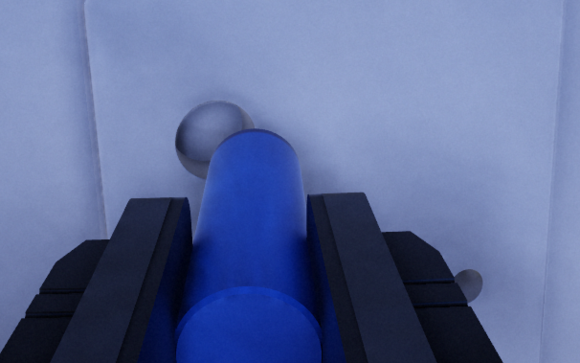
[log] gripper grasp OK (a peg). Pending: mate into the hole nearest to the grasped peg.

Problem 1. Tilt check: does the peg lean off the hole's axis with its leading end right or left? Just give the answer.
Right
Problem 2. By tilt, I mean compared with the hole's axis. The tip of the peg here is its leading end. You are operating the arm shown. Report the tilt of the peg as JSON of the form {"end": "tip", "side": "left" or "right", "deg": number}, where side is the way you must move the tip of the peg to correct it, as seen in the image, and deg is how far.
{"end": "tip", "side": "left", "deg": 14}
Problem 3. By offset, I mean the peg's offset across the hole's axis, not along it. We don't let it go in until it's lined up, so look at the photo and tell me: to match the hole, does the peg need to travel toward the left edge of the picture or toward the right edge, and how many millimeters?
Toward the left edge, 2.9 mm
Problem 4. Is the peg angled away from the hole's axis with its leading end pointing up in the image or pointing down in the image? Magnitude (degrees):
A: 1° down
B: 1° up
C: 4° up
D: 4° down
C
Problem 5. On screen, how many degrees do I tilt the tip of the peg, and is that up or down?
4°, down
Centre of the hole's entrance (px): (216, 141)
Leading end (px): (254, 171)
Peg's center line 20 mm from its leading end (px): (253, 223)
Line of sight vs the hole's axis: 19°
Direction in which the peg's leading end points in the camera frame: [0.00, -0.29, 0.96]
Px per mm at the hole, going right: 4.8
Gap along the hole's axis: 21.4 mm
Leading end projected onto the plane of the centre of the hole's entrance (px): (230, 139)
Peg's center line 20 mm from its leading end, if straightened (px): (286, 213)
